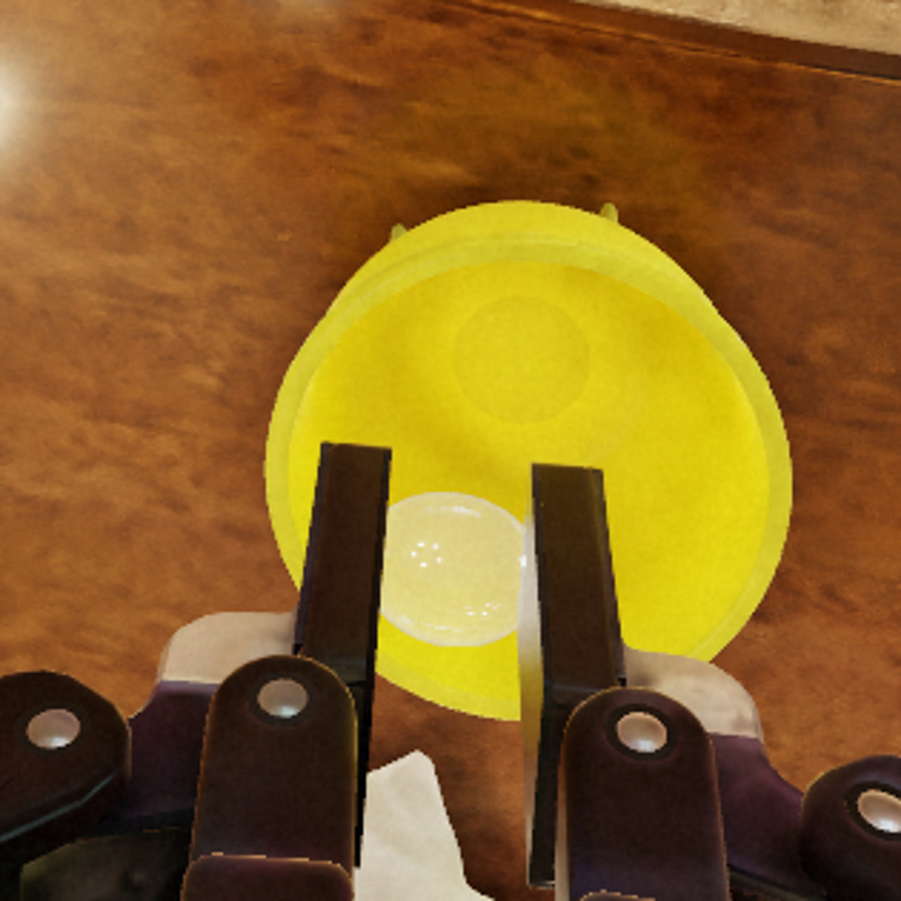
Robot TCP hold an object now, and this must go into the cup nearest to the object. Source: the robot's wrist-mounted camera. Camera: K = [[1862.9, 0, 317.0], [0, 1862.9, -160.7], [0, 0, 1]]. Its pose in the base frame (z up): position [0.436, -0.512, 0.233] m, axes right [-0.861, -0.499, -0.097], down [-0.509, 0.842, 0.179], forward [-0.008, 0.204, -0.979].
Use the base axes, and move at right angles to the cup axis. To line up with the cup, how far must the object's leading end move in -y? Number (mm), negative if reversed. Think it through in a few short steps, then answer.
Move right ≈ 8.0 mm, along [-0.86, -0.51, 0.00]
Move away from the camera ≈ 0.2 mm, along [-0.51, 0.86, 0.00]
y: 8.0 × -0.51 + 0.2 × 0.86 = -3.9 mm
=> 3.9
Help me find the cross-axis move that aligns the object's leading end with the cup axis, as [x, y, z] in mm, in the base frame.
[-7.0, -3.9, 0.0]
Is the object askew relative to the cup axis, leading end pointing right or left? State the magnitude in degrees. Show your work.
Leading end at (451, 549)
10 mm back along its center line: (449, 622)
If it were straight, that would be at (449, 603)
The difference has a component of 0.7 px right
At about 9.79 px/mm, that's 0.7 / 9.79 = 0.1 mm
Its back end leans asin(0.1 / 10) = 1° that way, so its leading end points left
=> left, 1°
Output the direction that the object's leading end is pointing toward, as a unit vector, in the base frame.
[0.13, -0.21, -0.97]
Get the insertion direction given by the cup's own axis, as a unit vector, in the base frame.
[0.00, 0.00, -1.00]
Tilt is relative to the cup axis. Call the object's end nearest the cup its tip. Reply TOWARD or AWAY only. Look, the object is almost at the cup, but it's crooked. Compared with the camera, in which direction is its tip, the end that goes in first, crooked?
TOWARD
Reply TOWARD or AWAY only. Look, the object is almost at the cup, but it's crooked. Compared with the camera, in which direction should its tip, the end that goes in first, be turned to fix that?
AWAY
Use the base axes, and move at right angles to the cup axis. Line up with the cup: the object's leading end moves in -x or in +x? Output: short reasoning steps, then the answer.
Move right ≈ 8.0 mm, along [-0.86, -0.51, 0.00]
Move away from the camera ≈ 0.2 mm, along [-0.51, 0.86, 0.00]
x: 8.0 × -0.86 + 0.2 × -0.51 = -7.0 mm
=> -x
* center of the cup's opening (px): (525, 488)
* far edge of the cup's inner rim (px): (521, 704)
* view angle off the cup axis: 29°
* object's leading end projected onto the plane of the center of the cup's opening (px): (455, 483)
